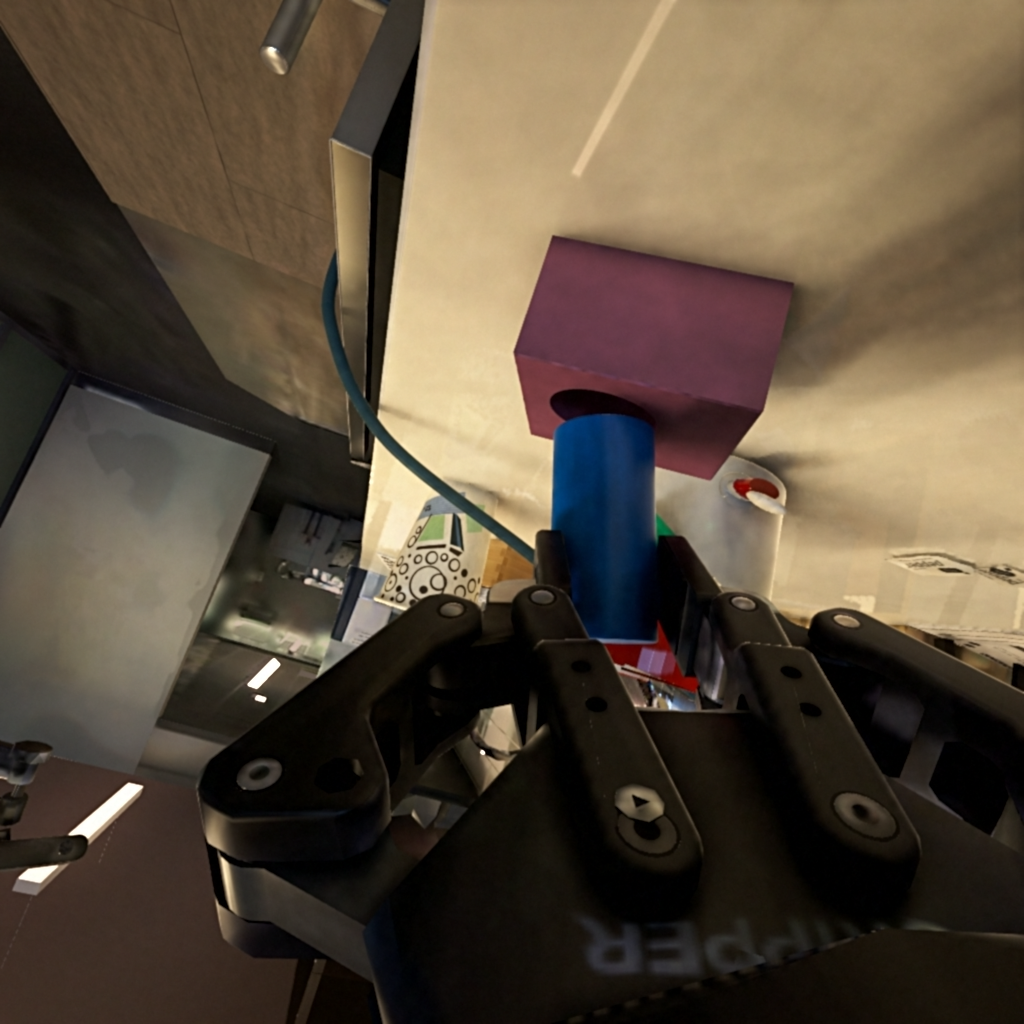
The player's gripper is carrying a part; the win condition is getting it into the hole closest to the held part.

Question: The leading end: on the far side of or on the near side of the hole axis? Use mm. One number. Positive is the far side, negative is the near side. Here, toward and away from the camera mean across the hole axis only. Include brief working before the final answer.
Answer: Leading end at (603,433), hole at (602,415)
Gap along the axis ≈ 6.2 mm
Pushed straight in, it lands at (608,414)
Its miss has a component of 3.1 px to the near side
Scale that way ≈ 1.28 px/mm
Offset = 3.1 / 1.28 = 2.4 mm
So: -2.4
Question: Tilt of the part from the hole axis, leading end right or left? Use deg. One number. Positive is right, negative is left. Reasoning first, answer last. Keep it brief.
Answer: Leading end at (603,433)
50 mm back along its center line: (602,601)
If it were straight, that would be at (555,594)
The difference has a component of 46.6 px right
At about 3.61 px/mm, that's 46.6 / 3.61 = 12.9 mm
Its back end leans asin(12.9 / 50) = 15° that way, so its leading end points left
So: -15
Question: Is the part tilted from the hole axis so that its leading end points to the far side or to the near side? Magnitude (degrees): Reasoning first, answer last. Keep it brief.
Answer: If it were straight, the part would be seen about 69° from end-on
It's seen about 68° from end-on
Its back end leans 69 - 68 = 1° to the near side, so its leading end points to the far side
So: far side, 1 degree
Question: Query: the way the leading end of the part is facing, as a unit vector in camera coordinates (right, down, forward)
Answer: [0.04, -0.97, 0.24]
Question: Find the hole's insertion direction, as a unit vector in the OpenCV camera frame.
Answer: [0.30, -0.94, 0.19]
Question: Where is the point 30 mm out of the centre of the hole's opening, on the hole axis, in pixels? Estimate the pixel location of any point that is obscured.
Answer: (574,507)
